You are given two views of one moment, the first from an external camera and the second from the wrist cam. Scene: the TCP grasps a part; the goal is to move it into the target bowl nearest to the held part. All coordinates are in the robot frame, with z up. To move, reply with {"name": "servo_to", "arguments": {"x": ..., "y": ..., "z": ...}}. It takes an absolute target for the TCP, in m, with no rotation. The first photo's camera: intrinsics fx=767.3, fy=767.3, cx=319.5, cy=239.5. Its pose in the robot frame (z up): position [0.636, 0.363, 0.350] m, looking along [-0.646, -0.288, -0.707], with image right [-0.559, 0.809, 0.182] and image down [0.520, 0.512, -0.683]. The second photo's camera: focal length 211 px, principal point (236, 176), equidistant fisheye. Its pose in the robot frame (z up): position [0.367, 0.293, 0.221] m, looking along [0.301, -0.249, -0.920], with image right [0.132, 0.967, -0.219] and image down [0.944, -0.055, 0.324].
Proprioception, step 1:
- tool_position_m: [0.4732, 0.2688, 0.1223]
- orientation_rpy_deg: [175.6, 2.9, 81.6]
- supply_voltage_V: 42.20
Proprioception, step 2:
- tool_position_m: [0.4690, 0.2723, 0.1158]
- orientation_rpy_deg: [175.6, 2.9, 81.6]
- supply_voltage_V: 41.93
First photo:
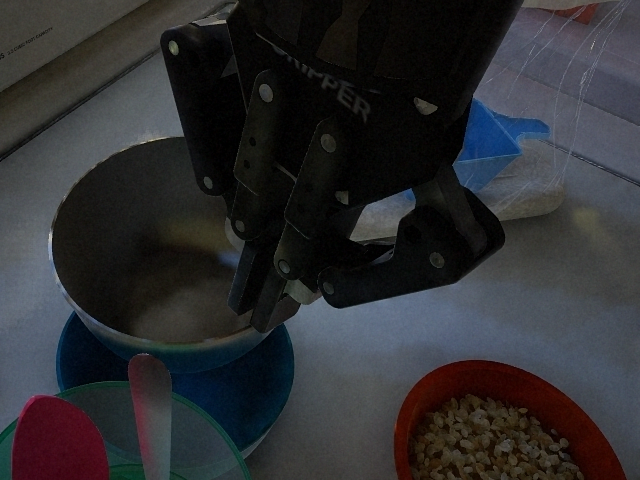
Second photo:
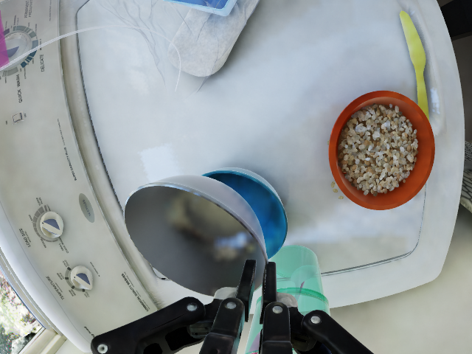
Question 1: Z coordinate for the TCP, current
0.1158
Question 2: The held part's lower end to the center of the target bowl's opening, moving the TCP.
{"name": "servo_to", "arguments": {"x": 0.4871, "y": 0.2843, "z": 0.1048}}
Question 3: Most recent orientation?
[175.6, 2.9, 81.6]
